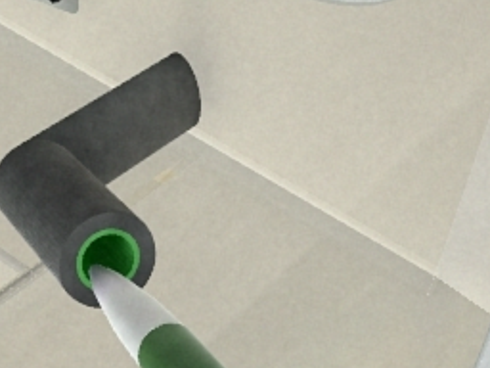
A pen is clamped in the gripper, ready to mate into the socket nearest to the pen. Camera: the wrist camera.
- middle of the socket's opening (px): (108, 260)
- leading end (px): (92, 267)
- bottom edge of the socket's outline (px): (108, 286)
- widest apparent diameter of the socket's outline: 56 px
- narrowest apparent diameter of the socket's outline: 48 px
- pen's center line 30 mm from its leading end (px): (161, 346)
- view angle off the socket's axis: 29°
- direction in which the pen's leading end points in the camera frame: [-0.30, -0.24, 0.92]
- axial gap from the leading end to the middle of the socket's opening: 2.6 mm
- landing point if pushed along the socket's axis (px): (87, 261)
